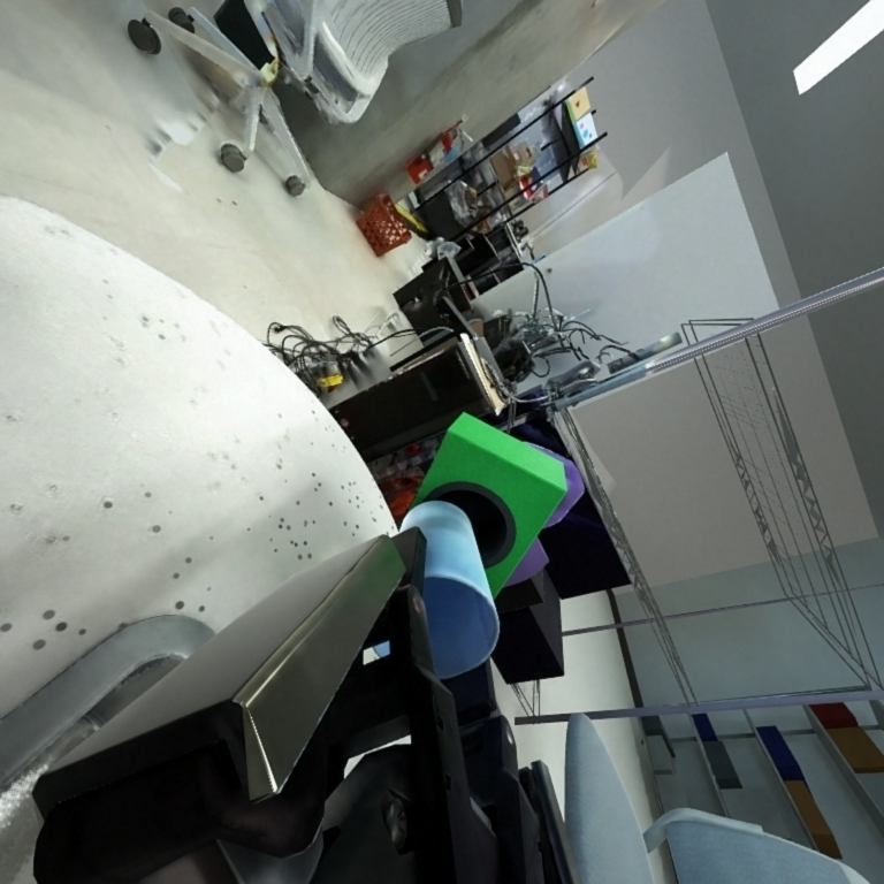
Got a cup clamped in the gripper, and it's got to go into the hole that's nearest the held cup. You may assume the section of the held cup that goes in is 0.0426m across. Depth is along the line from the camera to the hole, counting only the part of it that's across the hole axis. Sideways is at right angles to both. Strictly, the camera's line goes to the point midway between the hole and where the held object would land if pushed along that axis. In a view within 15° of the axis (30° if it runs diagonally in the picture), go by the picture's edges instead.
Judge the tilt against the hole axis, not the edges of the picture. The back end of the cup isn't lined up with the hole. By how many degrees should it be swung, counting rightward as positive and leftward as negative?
-14°
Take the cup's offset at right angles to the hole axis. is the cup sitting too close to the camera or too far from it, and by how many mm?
too far from the camera, 6.8 mm
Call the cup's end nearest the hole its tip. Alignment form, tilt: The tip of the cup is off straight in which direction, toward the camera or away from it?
The tip is off straight by 6° away from the camera.
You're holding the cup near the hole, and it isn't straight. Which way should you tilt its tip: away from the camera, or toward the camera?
toward
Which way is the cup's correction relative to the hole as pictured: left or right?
Right
